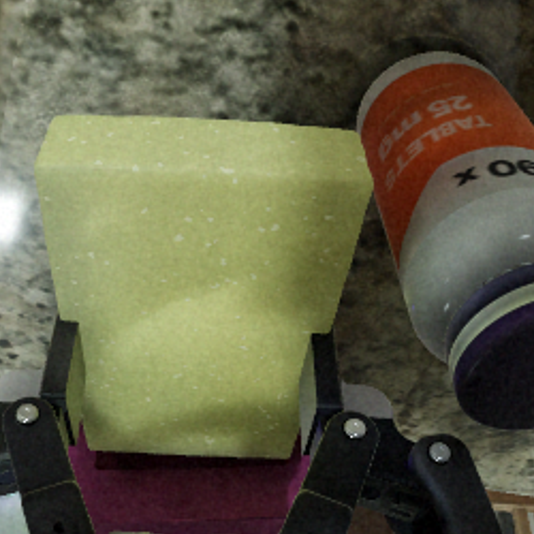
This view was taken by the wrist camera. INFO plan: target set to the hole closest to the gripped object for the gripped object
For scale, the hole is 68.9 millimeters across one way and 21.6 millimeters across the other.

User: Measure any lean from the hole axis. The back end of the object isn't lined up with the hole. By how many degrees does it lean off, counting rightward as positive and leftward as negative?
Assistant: +7°
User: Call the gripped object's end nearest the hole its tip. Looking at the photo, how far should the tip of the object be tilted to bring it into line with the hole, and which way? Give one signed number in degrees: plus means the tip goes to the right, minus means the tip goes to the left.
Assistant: 7°
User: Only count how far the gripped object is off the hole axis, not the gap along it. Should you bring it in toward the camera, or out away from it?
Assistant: Out away from it
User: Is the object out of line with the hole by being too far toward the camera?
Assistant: Yes
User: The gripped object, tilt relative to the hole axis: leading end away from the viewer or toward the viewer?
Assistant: away
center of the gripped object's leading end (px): (190,431)
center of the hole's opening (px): (191,442)
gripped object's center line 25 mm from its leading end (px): (191,389)
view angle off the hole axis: 33°
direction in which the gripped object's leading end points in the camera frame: [-0.08, 0.61, 0.79]
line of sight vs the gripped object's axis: 31°
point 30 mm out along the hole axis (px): (181,391)
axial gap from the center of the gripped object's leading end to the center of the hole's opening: 10 mm
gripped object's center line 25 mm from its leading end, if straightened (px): (181,386)
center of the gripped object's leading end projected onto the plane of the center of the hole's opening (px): (193,446)
